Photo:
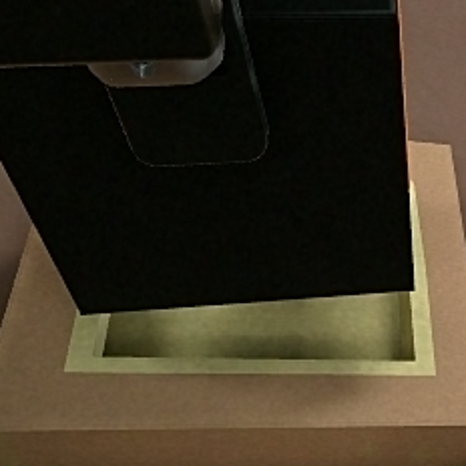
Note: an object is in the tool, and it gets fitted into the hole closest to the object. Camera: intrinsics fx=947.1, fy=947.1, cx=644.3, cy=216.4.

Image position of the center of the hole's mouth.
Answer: [268, 259]
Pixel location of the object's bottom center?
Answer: [262, 197]
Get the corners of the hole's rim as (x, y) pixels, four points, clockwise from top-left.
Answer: [130, 164], [400, 187], [416, 361], [90, 356]
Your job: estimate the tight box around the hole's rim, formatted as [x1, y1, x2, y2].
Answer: [90, 164, 416, 361]
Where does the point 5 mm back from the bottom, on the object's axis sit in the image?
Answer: [259, 183]
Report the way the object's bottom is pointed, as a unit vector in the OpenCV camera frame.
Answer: [-0.15, 0.65, 0.75]
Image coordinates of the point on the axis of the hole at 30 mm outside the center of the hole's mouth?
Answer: [277, 172]
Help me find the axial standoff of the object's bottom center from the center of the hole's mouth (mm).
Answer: 23.2
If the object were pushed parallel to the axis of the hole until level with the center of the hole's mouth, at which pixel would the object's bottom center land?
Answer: [256, 264]
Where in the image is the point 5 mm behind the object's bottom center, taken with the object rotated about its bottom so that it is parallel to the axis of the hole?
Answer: [263, 182]
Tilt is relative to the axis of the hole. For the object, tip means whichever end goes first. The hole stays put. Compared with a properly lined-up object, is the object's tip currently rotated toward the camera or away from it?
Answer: The tip is rotated 6° away from the camera.
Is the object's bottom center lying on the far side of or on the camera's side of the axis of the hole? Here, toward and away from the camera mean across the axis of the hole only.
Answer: camera's side
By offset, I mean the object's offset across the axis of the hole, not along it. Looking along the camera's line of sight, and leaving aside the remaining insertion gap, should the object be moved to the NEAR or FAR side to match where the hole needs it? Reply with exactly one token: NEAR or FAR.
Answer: FAR
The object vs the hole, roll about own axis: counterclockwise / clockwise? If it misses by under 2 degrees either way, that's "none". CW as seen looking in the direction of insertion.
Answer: none
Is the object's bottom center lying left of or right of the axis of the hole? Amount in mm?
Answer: 2.9 mm left
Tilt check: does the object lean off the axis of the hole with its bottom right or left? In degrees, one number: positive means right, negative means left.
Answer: 12
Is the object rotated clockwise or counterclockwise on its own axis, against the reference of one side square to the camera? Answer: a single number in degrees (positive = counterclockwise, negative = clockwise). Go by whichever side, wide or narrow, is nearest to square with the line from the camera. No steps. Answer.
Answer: -12
